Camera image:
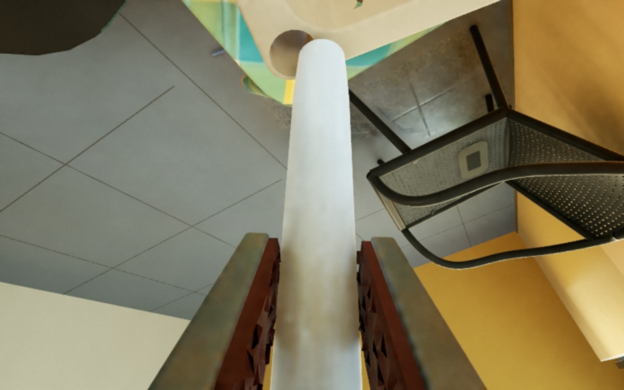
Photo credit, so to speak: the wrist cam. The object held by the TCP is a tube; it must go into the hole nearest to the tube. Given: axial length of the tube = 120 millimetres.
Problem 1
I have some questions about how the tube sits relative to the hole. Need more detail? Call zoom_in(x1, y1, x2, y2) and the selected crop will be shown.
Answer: zoom_in(210, 0, 440, 230)
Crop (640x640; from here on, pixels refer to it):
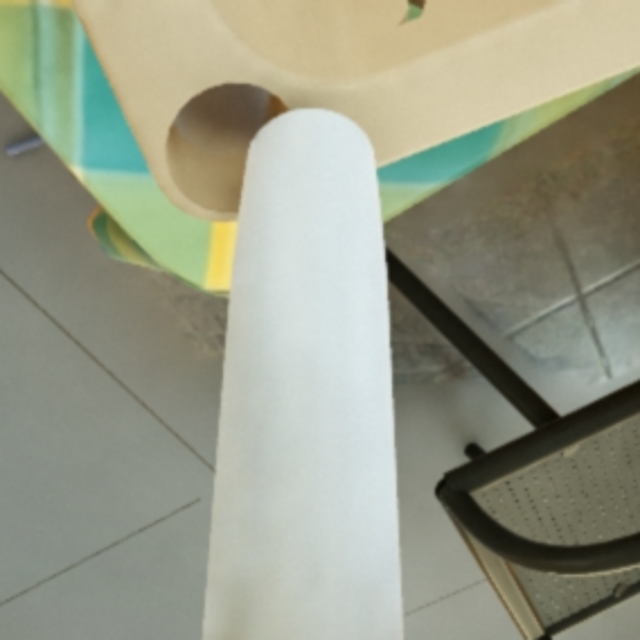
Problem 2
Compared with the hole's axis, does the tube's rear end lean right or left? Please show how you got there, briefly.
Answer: Leading end at (310, 163)
50 mm back along its center line: (304, 533)
If it were straight, that would be at (423, 479)
The difference has a component of 131.4 px left
At about 11.25 px/mm, that's 131.4 / 11.25 = 11.7 mm
Its rear end leans asin(11.7 / 50) = 14° that way, so its leading end points right
Final answer: left
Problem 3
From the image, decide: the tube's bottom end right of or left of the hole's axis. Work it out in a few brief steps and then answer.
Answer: Leading end at (310, 163), hole at (233, 151)
Gap along the axis ≈ 4.1 mm
Pushed straight in, it lands at (304, 145)
Its miss has a component of 69.8 px right
Scale that way ≈ 8.33 px/mm
Offset = 69.8 / 8.33 = 8.4 mm
Final answer: right
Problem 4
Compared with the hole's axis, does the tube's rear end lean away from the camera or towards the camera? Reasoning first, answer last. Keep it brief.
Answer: If it were straight, the tube would be seen about 33° from end-on
It's seen about 39° from end-on
Its rear end leans 39 - 33 = 6° away from the camera, so its leading end points towards the camera
Final answer: away
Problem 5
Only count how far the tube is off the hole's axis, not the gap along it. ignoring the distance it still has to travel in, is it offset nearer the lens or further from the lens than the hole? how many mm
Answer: further from the lens, 2.5 mm
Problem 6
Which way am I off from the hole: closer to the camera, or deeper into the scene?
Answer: Deeper into the scene.
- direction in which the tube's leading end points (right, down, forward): [0.03, -0.88, 0.47]
